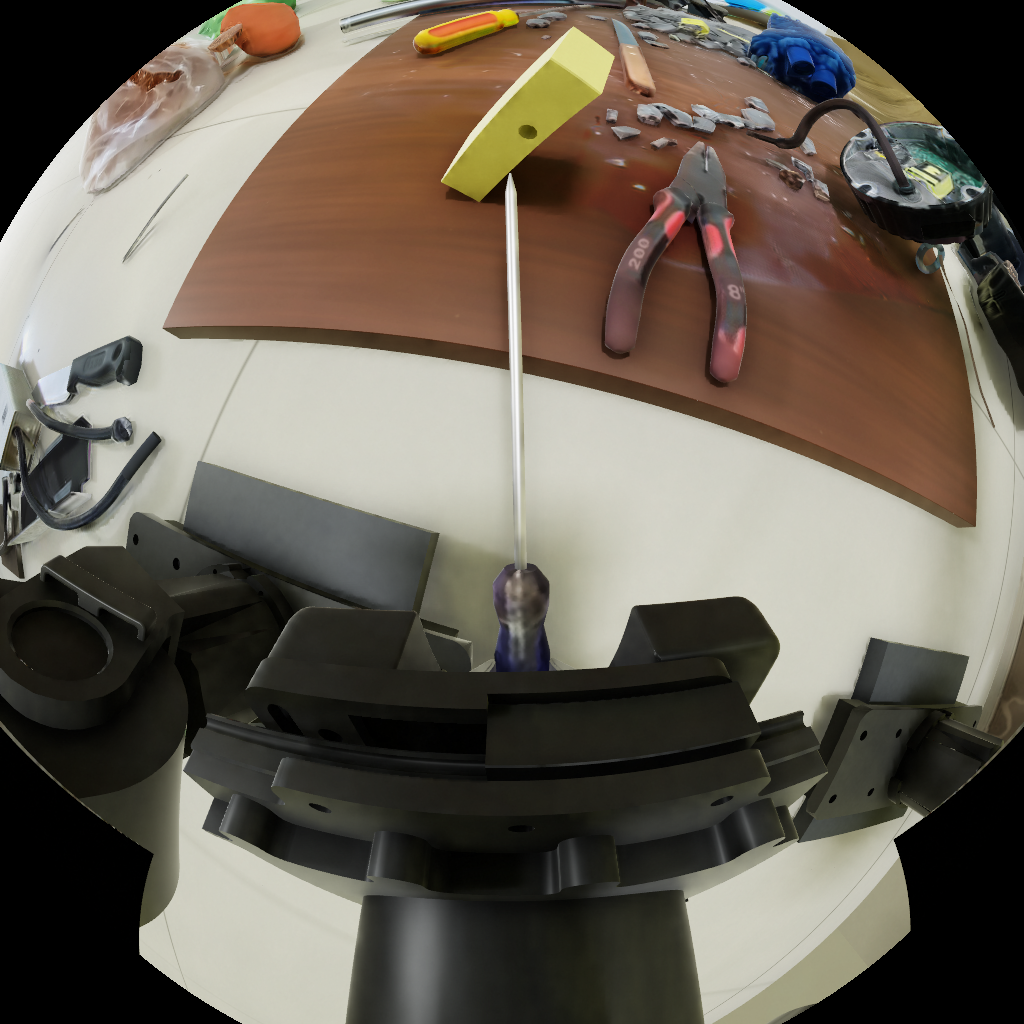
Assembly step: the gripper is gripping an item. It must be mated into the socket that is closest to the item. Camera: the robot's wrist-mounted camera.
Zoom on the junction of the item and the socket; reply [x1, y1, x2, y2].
[450, 110, 580, 240]
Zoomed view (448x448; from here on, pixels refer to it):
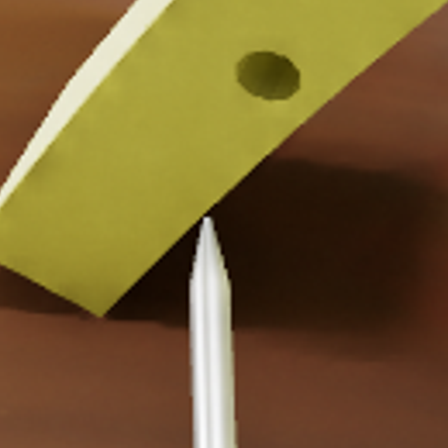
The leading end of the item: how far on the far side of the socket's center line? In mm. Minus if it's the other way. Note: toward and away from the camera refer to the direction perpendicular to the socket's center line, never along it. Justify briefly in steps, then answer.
Leading end at x=207, y=218, socket at x=268, y=76
Gap along the axis ≈ 31.5 mm
Pushed straight in, it lands at x=272, y=86
Its miss has a component of 8.3 px away from the camera
Scale that way ≈ 5.85 px/mm
Offset = 8.3 / 5.85 = 1.4 mm
Answer: 1.4
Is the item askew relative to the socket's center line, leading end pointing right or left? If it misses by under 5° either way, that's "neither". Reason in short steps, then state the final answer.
Leading end at x=207, y=218
20 mm back along its center line: x=211, y=353
If it were straight, that would be at x=158, y=324
The difference has a component of 61.4 px right
At about 9.35 px/mm, that's 61.4 / 9.35 = 6.6 mm
Its back end leans asin(6.6 / 20) = 19° that way, so its leading end points left
Answer: left
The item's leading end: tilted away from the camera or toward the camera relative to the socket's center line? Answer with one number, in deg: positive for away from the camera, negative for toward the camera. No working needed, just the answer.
-8
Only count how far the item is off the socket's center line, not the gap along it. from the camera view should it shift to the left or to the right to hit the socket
to the left
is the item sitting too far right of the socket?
yes
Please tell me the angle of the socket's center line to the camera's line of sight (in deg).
35
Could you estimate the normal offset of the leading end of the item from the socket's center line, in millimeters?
1.8
